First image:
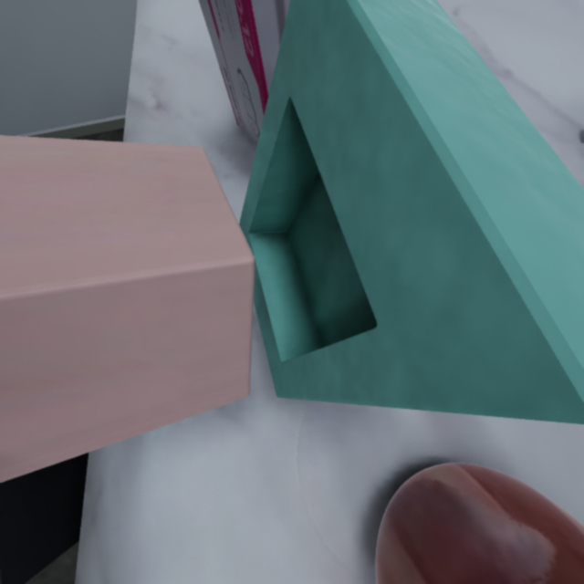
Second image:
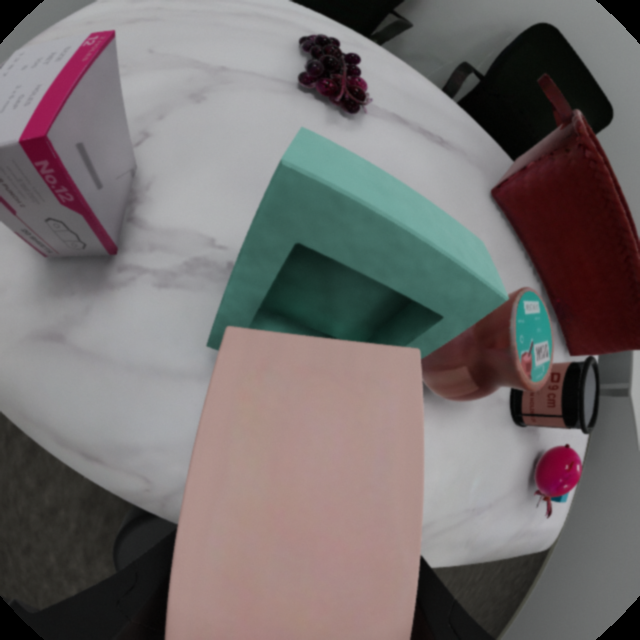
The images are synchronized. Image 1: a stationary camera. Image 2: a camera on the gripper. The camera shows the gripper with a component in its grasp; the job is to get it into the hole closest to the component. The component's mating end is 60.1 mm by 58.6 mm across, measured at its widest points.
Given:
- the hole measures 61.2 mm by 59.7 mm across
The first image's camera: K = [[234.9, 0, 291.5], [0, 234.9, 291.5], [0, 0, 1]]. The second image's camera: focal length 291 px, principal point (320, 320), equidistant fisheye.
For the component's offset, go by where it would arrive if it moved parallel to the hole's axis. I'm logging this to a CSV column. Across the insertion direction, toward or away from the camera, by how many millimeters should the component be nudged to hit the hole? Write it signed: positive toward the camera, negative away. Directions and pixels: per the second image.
7.7
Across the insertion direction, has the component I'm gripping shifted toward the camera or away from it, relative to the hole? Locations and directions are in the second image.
It has shifted away from the camera.
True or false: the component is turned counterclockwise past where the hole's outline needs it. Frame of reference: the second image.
True
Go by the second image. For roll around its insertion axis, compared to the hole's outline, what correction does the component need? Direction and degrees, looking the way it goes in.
Clockwise 24°
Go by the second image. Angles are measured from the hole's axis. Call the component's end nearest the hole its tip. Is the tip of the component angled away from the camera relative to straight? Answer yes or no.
no
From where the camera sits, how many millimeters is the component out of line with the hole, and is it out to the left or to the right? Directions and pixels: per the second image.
4.7 mm, to the left
